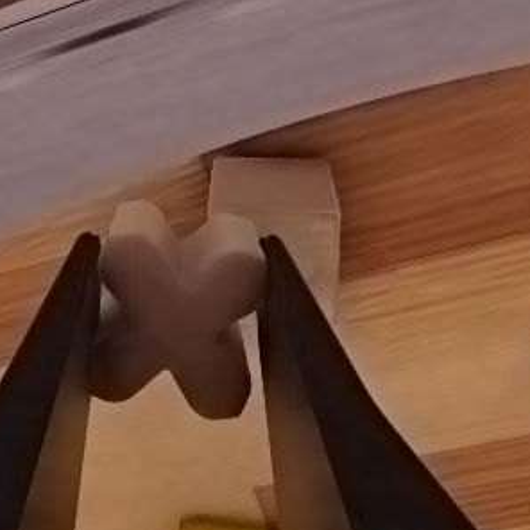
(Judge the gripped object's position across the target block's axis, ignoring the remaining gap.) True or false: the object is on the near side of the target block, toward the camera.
True
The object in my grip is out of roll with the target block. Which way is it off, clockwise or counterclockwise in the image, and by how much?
Clockwise, by 9.1°.
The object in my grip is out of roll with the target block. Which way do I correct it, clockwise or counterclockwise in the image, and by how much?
Counterclockwise, by 9.1°.
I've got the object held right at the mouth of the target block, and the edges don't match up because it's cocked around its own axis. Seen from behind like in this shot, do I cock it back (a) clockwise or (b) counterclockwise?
b
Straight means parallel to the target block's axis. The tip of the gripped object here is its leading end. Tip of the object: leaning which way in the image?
Left
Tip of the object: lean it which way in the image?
Right
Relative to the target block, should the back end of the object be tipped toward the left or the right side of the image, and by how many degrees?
Toward the left side, 4.6 degrees
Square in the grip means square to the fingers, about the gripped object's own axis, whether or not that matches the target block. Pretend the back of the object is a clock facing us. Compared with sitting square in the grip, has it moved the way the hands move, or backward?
It has moved the way the hands move, 7.7°.
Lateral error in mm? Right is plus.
-19.6 mm
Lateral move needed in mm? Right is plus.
19.6 mm
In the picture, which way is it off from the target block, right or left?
left
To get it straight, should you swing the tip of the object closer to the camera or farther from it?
closer
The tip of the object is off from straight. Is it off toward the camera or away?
away
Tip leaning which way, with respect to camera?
Away from the camera.
